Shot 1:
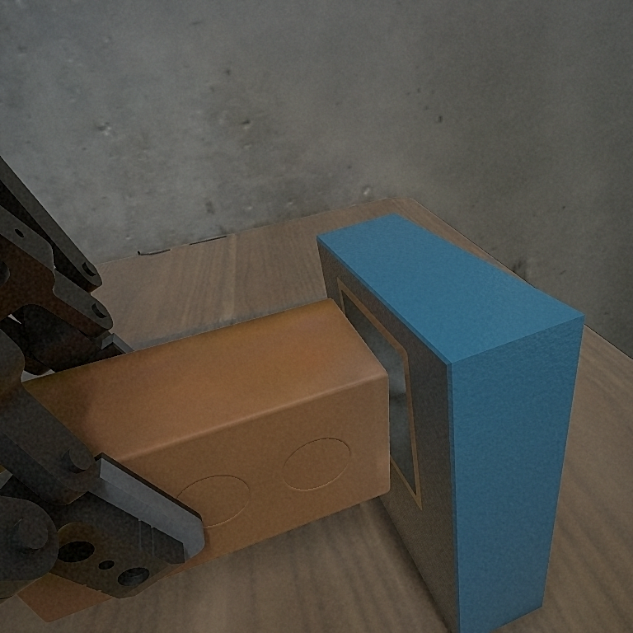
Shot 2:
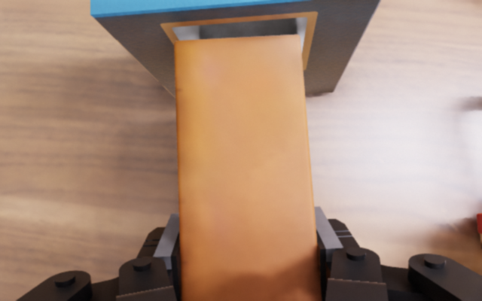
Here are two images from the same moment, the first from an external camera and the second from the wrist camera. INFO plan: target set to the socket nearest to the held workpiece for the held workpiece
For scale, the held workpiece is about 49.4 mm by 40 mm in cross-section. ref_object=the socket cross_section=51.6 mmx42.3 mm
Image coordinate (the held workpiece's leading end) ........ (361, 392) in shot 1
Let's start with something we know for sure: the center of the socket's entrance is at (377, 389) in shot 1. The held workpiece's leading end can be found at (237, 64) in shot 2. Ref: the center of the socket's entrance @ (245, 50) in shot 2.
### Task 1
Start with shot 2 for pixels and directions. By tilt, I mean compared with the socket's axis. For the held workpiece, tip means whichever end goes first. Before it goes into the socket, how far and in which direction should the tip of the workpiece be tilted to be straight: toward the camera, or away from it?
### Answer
3° toward the camera

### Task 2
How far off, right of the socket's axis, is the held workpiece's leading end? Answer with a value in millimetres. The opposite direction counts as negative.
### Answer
-3

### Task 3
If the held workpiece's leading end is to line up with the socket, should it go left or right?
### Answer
right

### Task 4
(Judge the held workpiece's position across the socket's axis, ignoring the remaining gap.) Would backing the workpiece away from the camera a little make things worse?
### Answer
Yes

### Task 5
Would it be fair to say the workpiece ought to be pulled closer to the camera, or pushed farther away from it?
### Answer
pulled

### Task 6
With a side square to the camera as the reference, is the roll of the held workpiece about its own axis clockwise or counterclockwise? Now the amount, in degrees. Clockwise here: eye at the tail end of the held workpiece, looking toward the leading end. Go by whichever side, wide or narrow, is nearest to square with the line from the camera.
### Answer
1° clockwise

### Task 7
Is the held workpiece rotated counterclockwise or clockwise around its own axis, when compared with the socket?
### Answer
clockwise
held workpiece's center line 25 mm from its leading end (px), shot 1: (285, 417)
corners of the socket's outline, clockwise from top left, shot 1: (341, 288), (402, 357), (416, 497), (361, 409)
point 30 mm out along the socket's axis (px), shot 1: (284, 422)
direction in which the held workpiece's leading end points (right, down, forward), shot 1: [0.94, -0.26, 0.21]
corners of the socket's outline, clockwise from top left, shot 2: (171, 27), (307, 16), (299, 68), (200, 74)
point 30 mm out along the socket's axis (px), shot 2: (248, 131)
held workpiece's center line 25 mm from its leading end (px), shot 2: (241, 130)
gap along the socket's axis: 4 mm
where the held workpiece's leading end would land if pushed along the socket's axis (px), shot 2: (237, 53)
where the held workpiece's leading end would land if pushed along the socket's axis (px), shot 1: (374, 388)

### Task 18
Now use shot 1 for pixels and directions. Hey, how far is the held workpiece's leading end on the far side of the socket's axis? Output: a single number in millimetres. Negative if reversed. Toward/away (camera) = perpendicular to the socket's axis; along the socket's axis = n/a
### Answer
4

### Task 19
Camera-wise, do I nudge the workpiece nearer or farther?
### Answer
nearer
